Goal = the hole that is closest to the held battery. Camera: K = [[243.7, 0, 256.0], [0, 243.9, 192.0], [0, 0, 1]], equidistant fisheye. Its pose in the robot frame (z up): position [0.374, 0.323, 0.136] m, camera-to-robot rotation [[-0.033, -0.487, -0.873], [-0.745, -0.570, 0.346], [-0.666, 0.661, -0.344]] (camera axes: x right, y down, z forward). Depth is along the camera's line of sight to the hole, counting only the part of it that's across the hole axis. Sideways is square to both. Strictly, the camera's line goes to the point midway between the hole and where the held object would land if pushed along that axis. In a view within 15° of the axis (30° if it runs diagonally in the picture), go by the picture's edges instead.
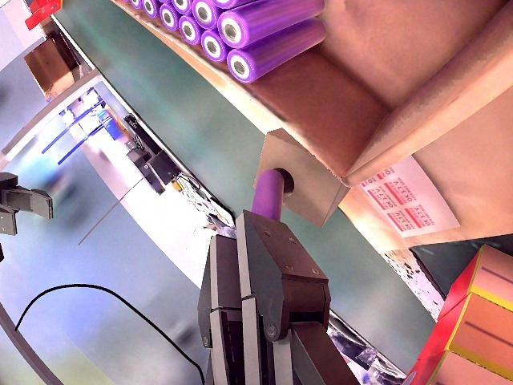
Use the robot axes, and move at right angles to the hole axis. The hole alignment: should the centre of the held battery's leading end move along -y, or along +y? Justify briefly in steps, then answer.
Move toward the bottom of the picture ≈ 5.2 mm, along [-0.43, -0.88, 0.20]
Move to the far side ≈ -1.3 mm, along [-0.76, 0.47, 0.44]
y: 5.2 × -0.88 + -1.3 × 0.47 = -5.2 mm
Answer: -y
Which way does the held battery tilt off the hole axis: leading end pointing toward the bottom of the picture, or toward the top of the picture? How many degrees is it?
Up, 28°
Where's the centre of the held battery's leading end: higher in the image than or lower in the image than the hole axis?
Higher
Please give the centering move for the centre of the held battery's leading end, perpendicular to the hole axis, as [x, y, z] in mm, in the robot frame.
[-1.2, -5.2, 0.5]
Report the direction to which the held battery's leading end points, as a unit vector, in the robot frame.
[-0.36, 0.52, -0.78]
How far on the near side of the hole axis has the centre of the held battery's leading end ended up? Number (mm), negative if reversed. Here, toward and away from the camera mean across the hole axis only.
-1.3
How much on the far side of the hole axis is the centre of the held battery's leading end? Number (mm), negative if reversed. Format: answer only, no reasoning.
1.3
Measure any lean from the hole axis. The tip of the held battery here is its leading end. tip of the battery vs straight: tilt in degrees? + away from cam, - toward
+11°
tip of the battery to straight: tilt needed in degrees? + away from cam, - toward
-11°
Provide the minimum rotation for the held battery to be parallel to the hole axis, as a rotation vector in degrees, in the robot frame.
[-26, 4, 14]
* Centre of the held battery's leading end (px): [271, 179]
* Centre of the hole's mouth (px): [280, 182]
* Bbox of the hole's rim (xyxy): [267, 167, 294, 197]
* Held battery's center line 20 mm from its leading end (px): [268, 198]
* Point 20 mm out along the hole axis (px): [264, 193]
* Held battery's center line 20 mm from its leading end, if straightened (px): [254, 190]
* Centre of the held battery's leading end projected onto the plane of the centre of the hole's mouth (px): [275, 177]
